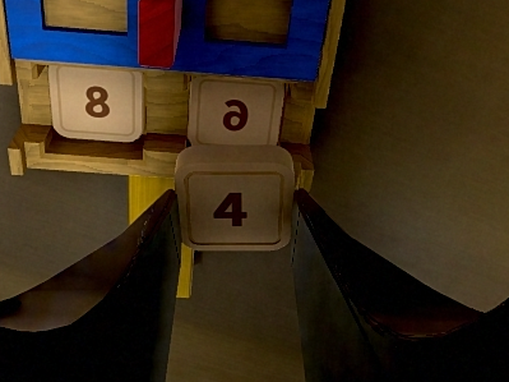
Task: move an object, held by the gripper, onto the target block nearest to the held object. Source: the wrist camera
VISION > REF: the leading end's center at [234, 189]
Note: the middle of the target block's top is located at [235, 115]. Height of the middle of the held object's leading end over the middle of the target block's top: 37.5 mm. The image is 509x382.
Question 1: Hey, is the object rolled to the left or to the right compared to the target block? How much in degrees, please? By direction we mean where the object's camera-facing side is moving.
Left, 5°
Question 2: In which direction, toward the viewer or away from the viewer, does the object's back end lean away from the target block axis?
Away
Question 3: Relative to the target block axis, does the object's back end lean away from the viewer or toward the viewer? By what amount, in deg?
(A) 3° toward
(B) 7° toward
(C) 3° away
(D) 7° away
C
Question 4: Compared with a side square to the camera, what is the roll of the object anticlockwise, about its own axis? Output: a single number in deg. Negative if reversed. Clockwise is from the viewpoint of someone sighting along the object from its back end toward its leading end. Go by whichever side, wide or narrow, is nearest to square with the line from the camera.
1
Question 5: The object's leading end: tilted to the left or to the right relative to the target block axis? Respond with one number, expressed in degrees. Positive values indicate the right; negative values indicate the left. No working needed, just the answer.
0
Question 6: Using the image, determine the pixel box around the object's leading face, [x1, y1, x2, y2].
[174, 143, 293, 231]
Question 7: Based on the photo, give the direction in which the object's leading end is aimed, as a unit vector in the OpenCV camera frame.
[0.02, -0.56, 0.83]
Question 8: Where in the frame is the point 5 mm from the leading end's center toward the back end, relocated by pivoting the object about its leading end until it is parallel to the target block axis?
[234, 202]
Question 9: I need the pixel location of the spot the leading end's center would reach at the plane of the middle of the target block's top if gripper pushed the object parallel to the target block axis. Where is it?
[234, 114]
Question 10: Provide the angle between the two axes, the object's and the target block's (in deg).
3°
